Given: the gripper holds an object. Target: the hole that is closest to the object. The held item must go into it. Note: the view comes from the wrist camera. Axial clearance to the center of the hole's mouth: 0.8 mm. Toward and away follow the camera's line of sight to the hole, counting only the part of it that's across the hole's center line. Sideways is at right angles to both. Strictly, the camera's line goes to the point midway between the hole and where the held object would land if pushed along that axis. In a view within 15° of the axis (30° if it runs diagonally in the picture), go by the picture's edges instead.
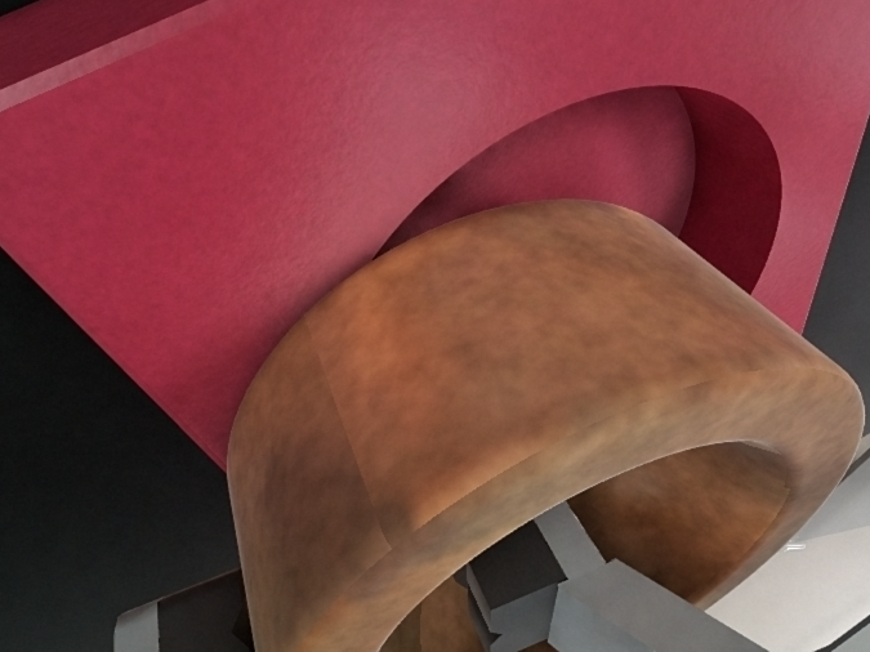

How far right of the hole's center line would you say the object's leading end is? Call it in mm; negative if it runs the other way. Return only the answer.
-18.4

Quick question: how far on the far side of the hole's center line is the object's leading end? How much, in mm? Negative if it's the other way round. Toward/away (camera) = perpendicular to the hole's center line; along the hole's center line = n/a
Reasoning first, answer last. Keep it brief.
Leading end at [477, 410], hole at [567, 335]
Gap along the axis ≈ 0.8 mm
Pushed straight in, it lands at [475, 406]
Its miss has a component of 4.4 px away from the camera
Scale that way ≈ 3.55 px/mm
Offset = 4.4 / 3.55 = 1.2 mm
Answer: 1.2
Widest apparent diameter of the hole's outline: 533 px
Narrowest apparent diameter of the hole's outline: 309 px
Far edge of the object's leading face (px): [551, 489]
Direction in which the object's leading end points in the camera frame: [-0.34, -0.59, 0.73]
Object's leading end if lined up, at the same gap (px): [570, 338]
